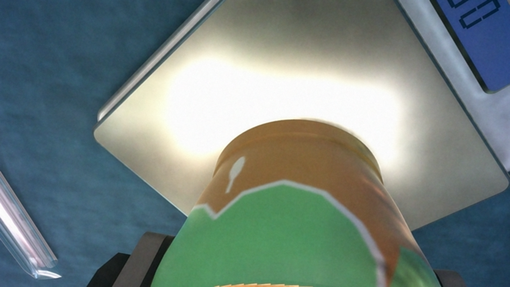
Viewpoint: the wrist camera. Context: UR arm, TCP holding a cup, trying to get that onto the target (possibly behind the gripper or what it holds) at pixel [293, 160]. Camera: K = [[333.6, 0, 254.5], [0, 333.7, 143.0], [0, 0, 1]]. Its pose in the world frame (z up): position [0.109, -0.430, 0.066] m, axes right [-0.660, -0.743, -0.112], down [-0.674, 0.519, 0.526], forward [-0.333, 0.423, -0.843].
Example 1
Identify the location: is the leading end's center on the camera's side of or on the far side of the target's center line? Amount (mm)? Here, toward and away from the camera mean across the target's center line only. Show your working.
Leading end at [295, 183], target at [293, 160]
Gap along the axis ≈ 10.5 mm
Pushed straight on, it lands at [295, 163]
Its miss has a component of 3.1 px away from the camera
Scale that way ≈ 2.55 px/mm
Offset = 3.1 / 2.55 = 1.2 mm
So: far side, 1.2 mm

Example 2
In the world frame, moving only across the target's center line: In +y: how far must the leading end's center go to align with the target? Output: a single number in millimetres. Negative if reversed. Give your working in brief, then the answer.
Move right ≈ -0.6 mm, along [-0.63, -0.78, 0.00]
Move away from the camera ≈ -1.2 mm, along [-0.78, 0.63, 0.00]
y: -0.6 × -0.78 + -1.2 × 0.63 = -0.3 mm
So: -0.3

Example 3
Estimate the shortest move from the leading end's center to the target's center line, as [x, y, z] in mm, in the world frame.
[1.3, -0.3, 0.0]

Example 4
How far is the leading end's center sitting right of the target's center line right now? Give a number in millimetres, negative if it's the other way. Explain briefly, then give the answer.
Leading end at [295, 183], target at [293, 160]
Gap along the axis ≈ 10.5 mm
Pushed straight on, it lands at [295, 163]
Its miss has a component of 2.0 px right
Scale that way ≈ 3.13 px/mm
Offset = 2.0 / 3.13 = 0.6 mm
So: 0.6

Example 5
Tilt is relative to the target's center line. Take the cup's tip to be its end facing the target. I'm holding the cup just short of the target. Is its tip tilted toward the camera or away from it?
Toward the camera.

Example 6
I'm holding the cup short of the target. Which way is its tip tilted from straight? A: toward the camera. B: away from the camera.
A

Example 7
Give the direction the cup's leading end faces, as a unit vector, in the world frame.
[0.11, -0.10, -0.99]

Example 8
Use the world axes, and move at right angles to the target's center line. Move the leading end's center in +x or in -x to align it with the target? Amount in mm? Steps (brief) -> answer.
Move right ≈ -0.6 mm, along [-0.63, -0.78, 0.00]
Move away from the camera ≈ -1.2 mm, along [-0.78, 0.63, 0.00]
x: -0.6 × -0.63 + -1.2 × -0.78 = 1.3 mm
So: +x, 1.3 mm
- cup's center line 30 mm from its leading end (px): [292, 280]
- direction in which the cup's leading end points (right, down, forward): [0.11, -0.64, 0.76]
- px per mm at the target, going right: 3.1
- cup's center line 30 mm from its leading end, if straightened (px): [293, 269]
